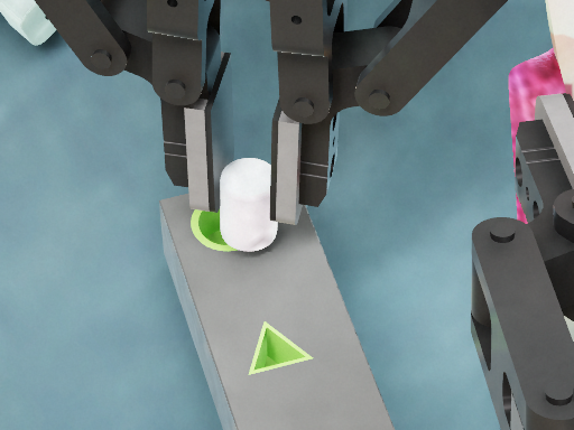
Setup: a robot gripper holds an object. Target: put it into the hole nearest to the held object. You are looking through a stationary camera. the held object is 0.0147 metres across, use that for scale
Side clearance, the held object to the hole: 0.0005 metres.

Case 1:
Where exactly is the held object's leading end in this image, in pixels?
(248, 232)
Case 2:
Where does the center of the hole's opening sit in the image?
(228, 221)
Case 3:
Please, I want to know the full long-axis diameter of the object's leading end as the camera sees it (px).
57
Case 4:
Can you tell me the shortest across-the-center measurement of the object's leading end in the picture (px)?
42
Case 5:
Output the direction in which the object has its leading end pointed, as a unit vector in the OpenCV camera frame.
[-0.02, 0.68, 0.73]
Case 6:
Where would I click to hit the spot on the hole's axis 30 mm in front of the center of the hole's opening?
(224, 147)
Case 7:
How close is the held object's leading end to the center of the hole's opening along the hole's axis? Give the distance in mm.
2.0 mm
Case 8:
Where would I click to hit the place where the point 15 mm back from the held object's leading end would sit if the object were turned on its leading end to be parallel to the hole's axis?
(247, 196)
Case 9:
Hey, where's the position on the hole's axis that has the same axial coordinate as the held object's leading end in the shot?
(227, 217)
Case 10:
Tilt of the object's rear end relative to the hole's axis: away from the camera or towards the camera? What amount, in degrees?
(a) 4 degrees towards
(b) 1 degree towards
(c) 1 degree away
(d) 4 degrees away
d
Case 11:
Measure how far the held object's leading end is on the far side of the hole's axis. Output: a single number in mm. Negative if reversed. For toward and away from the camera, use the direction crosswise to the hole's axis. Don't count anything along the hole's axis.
-5.5
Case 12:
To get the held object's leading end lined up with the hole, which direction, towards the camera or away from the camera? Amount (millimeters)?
5.5 mm away
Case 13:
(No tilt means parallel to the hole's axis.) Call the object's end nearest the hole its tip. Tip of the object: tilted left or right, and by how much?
Left by 2°
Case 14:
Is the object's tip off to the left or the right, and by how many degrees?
The left, 2°
